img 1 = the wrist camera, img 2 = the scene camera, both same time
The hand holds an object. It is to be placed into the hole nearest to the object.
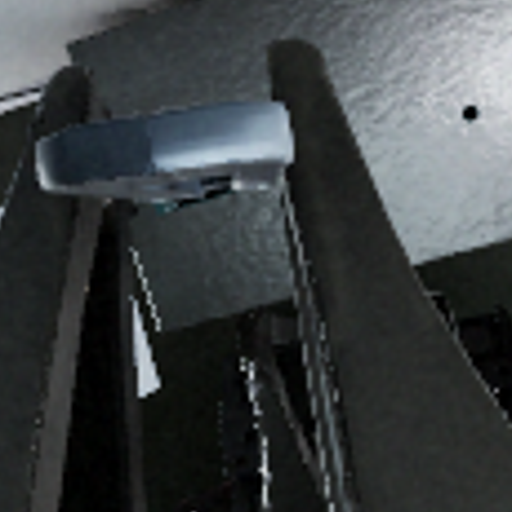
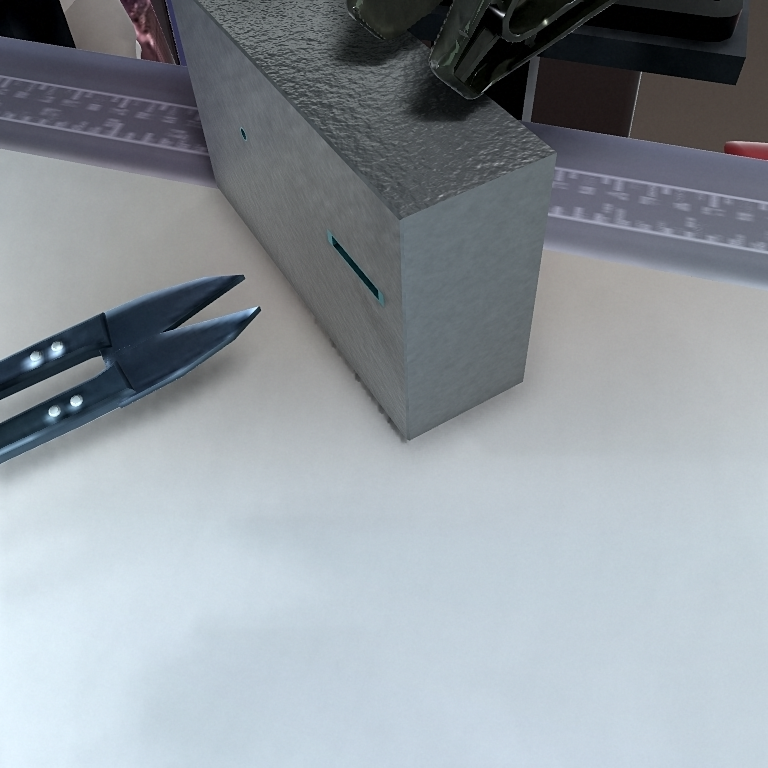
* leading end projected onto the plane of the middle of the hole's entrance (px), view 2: (338, 255)
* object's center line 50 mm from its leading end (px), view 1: (210, 175)
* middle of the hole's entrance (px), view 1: (207, 192)

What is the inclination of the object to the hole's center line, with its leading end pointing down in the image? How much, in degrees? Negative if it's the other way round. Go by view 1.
+10
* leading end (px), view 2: (252, 292)
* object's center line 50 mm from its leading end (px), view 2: (47, 390)
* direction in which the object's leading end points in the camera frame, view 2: [0.89, -0.45, 0.11]
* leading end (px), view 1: (227, 184)
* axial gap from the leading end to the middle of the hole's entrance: 22.3 mm
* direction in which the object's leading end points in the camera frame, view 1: [0.15, 0.10, 0.98]
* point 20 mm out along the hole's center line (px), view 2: (275, 301)

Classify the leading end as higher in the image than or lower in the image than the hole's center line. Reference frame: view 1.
higher
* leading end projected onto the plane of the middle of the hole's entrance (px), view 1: (236, 170)
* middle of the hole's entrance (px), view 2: (354, 266)

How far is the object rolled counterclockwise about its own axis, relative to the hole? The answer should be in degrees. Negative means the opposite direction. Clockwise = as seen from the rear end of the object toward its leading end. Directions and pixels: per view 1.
-9

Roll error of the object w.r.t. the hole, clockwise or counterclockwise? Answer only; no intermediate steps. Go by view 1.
clockwise

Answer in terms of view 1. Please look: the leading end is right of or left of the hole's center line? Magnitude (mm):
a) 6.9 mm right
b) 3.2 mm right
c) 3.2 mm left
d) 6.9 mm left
a

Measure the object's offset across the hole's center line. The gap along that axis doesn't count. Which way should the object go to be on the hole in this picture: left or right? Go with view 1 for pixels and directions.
left
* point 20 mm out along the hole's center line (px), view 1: (195, 207)
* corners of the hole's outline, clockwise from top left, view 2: (331, 235), (378, 290), (378, 300), (332, 245)

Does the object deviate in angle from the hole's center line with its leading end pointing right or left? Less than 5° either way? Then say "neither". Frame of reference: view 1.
neither

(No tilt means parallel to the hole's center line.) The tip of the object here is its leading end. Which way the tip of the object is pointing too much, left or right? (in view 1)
It points too much to the left.
